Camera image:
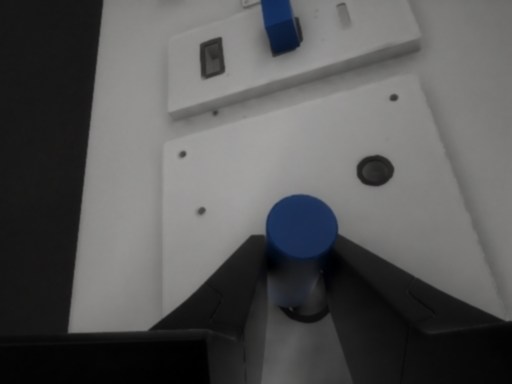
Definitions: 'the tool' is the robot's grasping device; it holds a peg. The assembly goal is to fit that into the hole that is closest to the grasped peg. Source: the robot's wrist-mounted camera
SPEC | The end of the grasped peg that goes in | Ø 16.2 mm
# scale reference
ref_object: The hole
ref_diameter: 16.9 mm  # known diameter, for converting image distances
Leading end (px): [288, 283]
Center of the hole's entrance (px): [306, 289]
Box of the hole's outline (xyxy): [281, 264, 331, 315]
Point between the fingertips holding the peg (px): [288, 251]
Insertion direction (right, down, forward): [0.30, 0.40, 0.86]
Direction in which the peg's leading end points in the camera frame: [0.01, 0.47, 0.88]
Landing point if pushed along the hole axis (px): [291, 285]
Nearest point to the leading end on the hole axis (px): [303, 286]
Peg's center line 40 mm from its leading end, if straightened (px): [250, 250]
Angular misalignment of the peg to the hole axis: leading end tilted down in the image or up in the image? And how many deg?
Down, 3°
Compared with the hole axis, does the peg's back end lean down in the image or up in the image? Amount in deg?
Up, 3°
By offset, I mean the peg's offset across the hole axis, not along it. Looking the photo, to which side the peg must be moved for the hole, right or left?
Right
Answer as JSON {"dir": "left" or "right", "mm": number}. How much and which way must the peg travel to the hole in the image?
{"dir": "right", "mm": 5.1}
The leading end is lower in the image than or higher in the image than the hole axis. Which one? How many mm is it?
Higher, 1.4 mm
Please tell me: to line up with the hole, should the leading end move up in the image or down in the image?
Down
